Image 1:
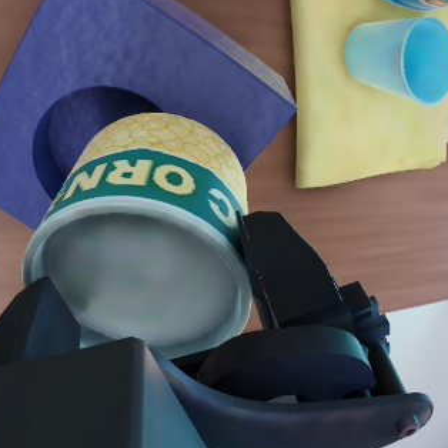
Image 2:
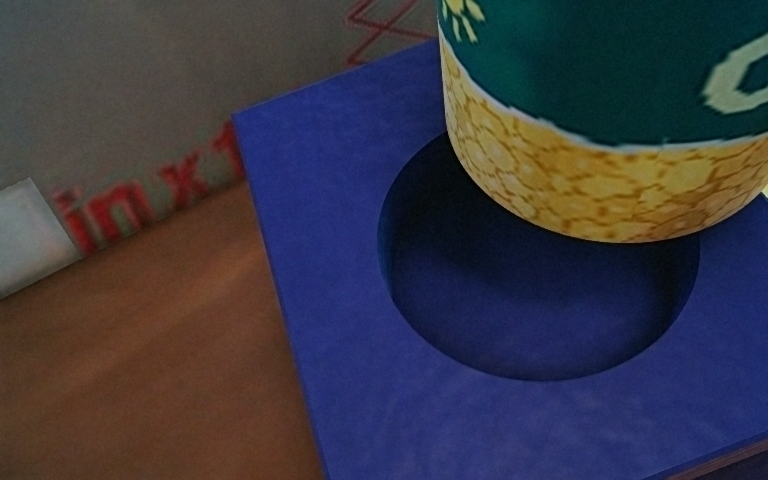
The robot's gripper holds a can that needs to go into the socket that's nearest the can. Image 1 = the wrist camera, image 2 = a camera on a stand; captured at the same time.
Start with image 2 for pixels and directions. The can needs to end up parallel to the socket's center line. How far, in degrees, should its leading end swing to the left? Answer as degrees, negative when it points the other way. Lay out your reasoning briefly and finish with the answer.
Leading end at (606, 104)
20 mm back along its center line: (627, 26)
If it were straight, that would be at (623, 25)
The difference has a component of 3.5 px to the right
At about 6.14 px/mm, that's 3.5 / 6.14 = 0.6 mm
Its back end leans asin(0.6 / 20) = 2° that way, so its leading end points to the left
Answer: -2
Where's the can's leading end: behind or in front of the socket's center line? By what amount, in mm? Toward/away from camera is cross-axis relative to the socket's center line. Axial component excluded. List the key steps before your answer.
Image 2: leading end at (606, 104), socket at (529, 228)
Image 1: leading end at (159, 191), socket at (107, 163)
Let g be the gap along the axis, d the offset away from image 2's camera, and s the offset to the right in image 2
s ≈ 11.4 mm
In image 2 it looks 25.9 mm out along the axis: 0.51 g + 0.86 d - 0.07 s = 25.9
In image 1 it looks 0.3 mm out along the axis: 0.5 g - 0.66 d + 0.56 s = 0.3
Solving: g = 16.2 mm, d = 21.5 mm
Answer: 21.5 mm behind
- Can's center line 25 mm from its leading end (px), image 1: (150, 231)
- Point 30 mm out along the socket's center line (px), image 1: (88, 200)
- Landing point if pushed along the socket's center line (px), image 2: (595, 154)
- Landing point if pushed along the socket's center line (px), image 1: (165, 172)
